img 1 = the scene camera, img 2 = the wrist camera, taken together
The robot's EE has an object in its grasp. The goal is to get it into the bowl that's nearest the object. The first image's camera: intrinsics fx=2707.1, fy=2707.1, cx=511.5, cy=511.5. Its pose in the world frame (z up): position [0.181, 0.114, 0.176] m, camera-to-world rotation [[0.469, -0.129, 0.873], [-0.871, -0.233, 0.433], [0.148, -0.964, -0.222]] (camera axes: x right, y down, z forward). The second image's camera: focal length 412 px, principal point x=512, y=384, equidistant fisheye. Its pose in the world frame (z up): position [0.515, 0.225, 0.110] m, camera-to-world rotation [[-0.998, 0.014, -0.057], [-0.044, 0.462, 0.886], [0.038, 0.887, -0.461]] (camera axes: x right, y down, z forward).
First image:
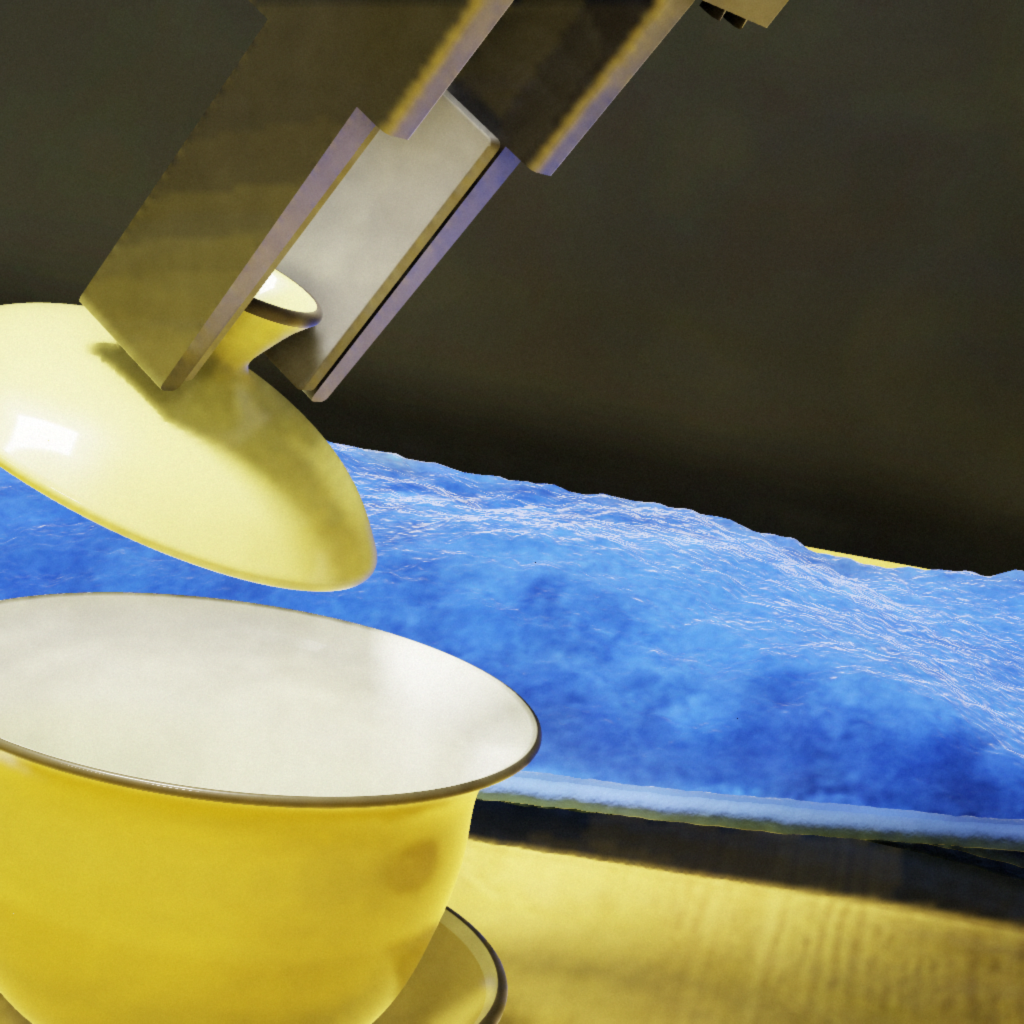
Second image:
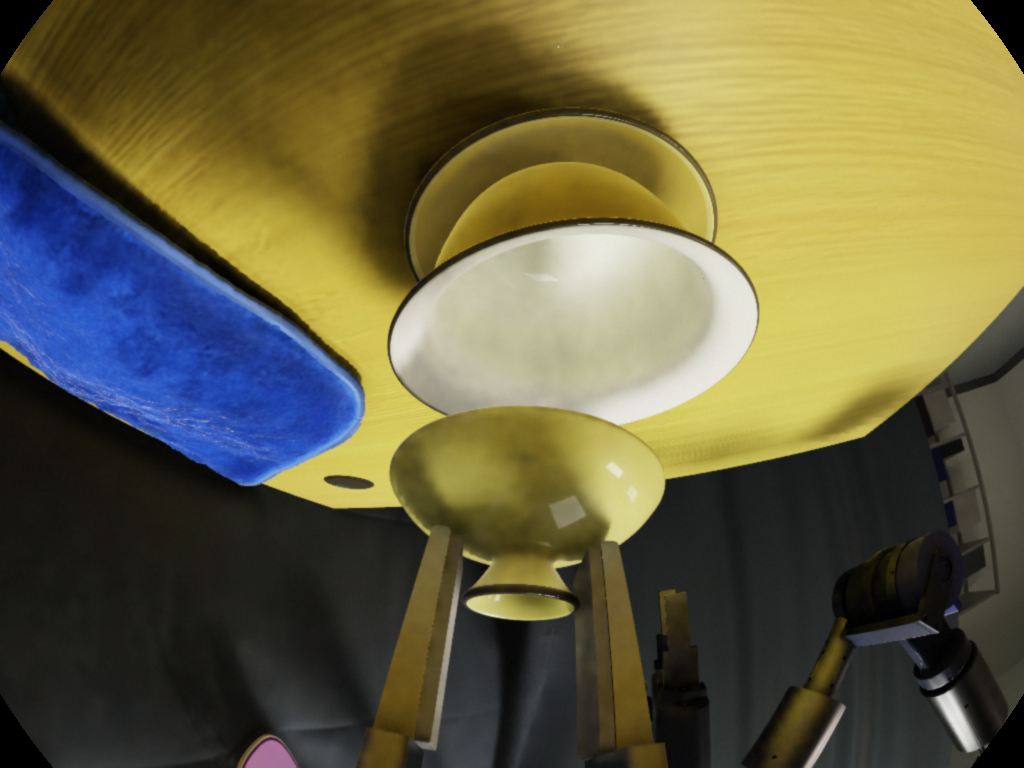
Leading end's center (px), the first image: x=143, y=459
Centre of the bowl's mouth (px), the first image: x=226, y=686
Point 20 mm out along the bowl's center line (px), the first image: x=244, y=550
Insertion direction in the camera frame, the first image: [-0.15, 0.96, 0.22]
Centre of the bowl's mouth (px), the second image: x=577, y=365
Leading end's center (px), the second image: x=526, y=496
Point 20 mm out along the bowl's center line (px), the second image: x=587, y=443
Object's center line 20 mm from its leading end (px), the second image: x=522, y=563
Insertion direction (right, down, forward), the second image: [-0.04, -0.89, 0.46]
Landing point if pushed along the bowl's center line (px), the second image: x=522, y=411
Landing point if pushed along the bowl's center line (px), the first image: x=123, y=625

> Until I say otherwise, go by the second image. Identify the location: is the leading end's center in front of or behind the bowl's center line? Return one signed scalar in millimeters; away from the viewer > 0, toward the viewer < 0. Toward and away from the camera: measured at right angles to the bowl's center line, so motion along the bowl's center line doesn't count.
24

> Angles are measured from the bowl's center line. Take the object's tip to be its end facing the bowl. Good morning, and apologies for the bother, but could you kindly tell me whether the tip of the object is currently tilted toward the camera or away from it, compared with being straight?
Away

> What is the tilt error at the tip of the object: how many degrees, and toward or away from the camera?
18° away from the camera

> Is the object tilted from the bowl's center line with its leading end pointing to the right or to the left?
Right

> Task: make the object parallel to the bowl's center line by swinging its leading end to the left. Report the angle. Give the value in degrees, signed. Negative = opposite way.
4

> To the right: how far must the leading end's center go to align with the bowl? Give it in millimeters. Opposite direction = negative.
16

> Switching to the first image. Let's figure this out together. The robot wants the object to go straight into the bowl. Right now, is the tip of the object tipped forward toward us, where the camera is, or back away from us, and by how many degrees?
Back away from us, 4 degrees.

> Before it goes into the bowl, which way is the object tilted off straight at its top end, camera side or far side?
Camera side

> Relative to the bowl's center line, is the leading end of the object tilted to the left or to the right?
Left
